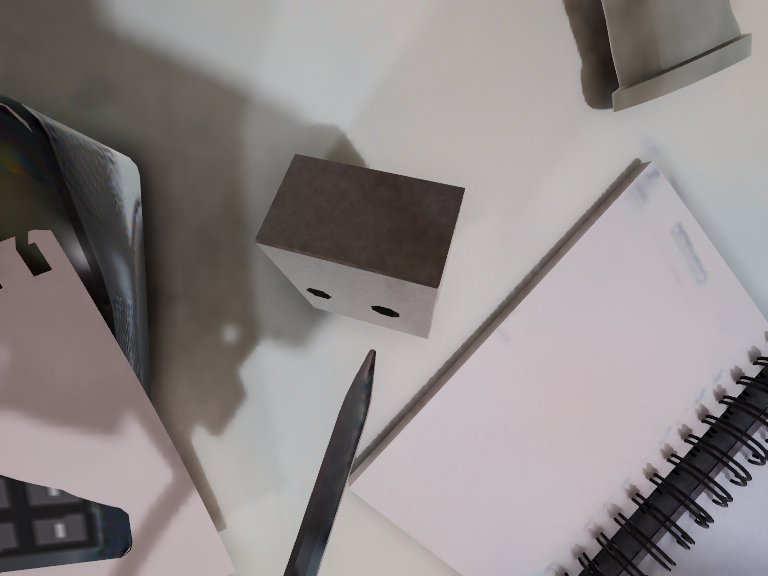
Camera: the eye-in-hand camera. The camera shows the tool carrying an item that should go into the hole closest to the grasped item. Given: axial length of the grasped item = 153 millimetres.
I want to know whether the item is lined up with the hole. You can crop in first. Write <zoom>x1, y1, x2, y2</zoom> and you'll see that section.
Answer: <zoom>270, 270, 470, 470</zoom>
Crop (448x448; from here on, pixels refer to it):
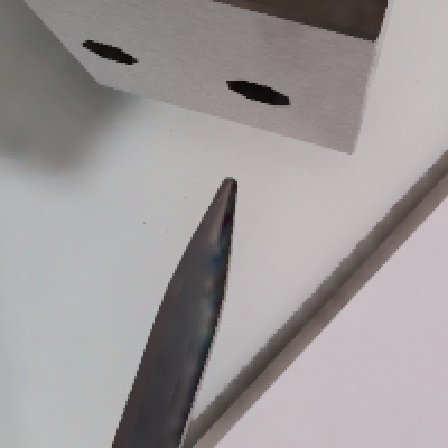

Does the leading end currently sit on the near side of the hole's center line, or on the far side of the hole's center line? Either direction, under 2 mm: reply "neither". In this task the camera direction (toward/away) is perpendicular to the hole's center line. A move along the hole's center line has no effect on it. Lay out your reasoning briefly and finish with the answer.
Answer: Leading end at [232, 177], hole at [258, 93]
Gap along the axis ≈ 12.1 mm
Pushed straight in, it lands at [260, 86]
Its miss has a component of 6.8 px to the near side
Scale that way ≈ 1.94 px/mm
Offset = 6.8 / 1.94 = 3.5 mm
So: near side
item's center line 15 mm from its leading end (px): [194, 300]
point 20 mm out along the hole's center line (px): [211, 242]
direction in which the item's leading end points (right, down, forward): [0.29, -0.92, 0.27]
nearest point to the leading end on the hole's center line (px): [231, 181]
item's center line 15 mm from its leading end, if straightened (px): [193, 300]
